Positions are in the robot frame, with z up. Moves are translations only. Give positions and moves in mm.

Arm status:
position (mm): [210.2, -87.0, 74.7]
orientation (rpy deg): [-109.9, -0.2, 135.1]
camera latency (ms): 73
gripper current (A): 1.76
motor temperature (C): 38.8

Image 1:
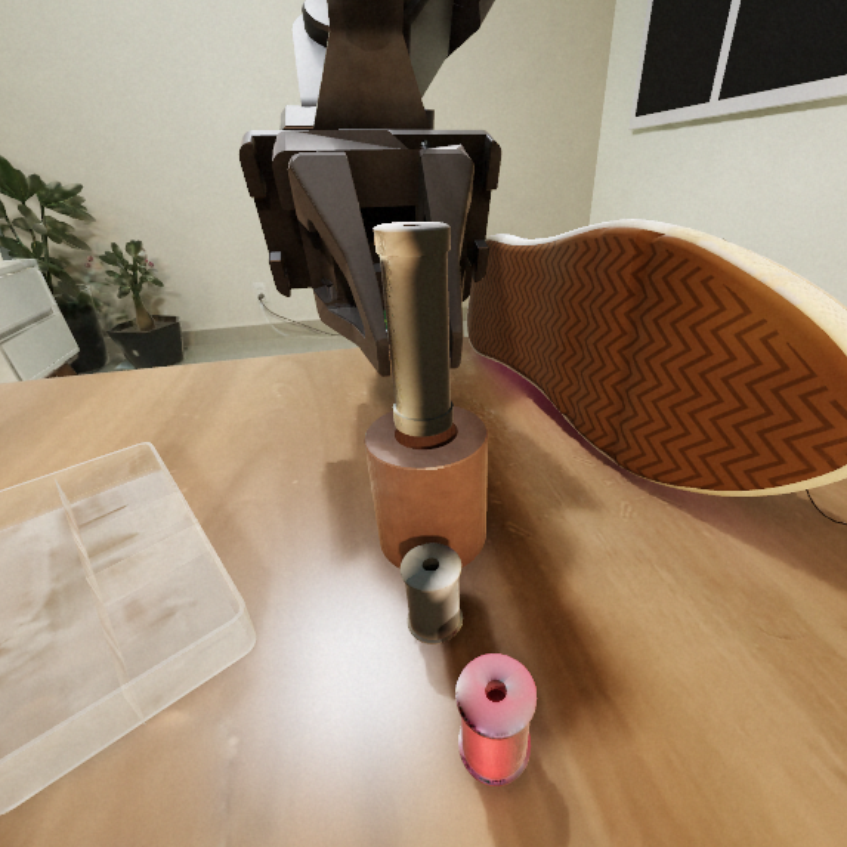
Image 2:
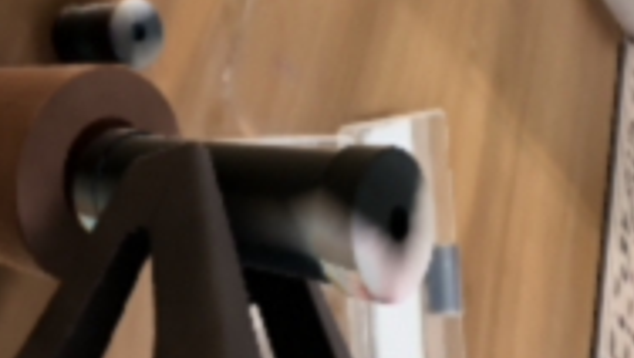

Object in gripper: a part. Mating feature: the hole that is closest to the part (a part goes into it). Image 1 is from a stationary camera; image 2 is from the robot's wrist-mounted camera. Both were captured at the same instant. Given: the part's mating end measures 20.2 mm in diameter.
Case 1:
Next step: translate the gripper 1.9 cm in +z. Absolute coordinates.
[210.2, -87.0, 93.7]
